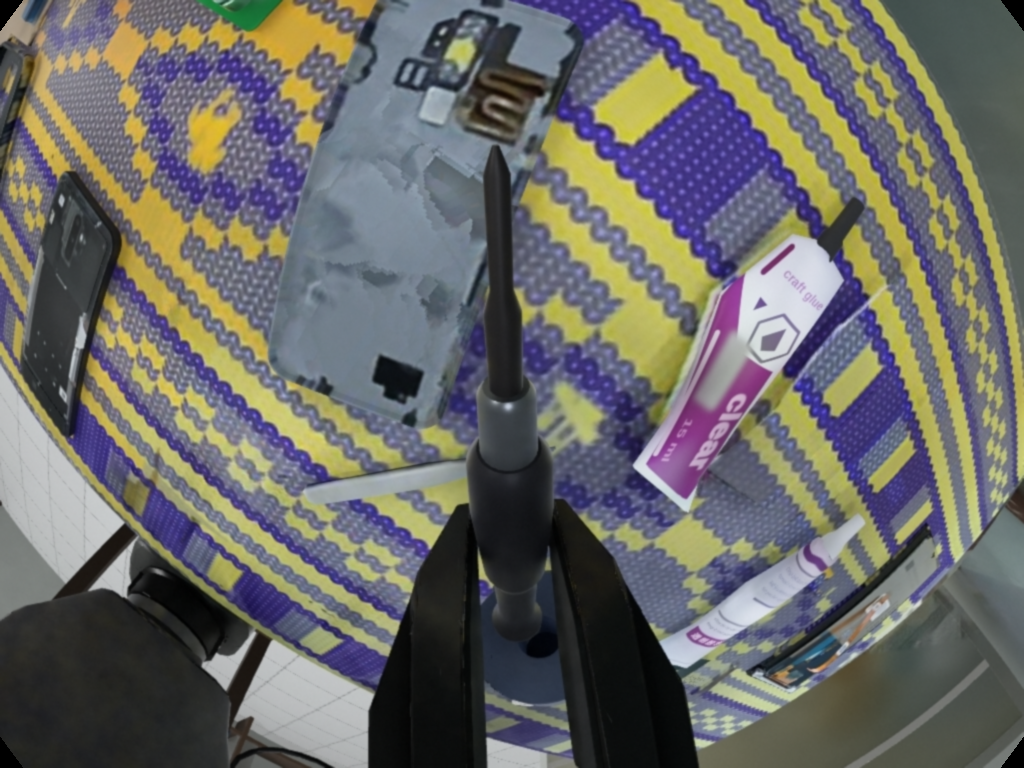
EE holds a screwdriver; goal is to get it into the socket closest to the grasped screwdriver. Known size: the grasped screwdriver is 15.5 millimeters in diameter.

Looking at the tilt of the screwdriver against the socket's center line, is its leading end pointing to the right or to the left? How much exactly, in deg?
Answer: 6° left

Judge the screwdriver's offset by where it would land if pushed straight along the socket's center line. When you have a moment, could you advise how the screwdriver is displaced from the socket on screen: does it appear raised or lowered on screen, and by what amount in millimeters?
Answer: Raised, 2.1 mm

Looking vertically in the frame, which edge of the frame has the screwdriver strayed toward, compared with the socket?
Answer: The top edge
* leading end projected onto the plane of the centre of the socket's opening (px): (524, 631)
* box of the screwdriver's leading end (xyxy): [492, 597, 541, 642]

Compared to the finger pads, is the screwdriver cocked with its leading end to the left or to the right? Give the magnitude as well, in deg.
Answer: 1° right

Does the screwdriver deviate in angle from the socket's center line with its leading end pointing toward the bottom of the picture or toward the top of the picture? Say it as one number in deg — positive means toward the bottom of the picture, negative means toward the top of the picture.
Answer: 2

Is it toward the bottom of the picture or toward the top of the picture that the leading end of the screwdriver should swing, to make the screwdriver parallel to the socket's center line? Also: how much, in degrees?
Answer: 2° up
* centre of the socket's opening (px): (539, 636)
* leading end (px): (517, 619)
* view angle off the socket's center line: 11°
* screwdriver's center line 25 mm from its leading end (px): (516, 596)
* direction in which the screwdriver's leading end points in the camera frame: [0.02, 0.72, 0.69]
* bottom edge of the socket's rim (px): (539, 658)

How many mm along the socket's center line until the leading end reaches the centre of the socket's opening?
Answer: Unclear from nearly end-on: about 13 to 30 mm. A look from the side would settle it.
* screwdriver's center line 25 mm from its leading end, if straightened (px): (505, 599)

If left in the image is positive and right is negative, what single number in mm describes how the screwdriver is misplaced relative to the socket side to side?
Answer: +5.3 mm
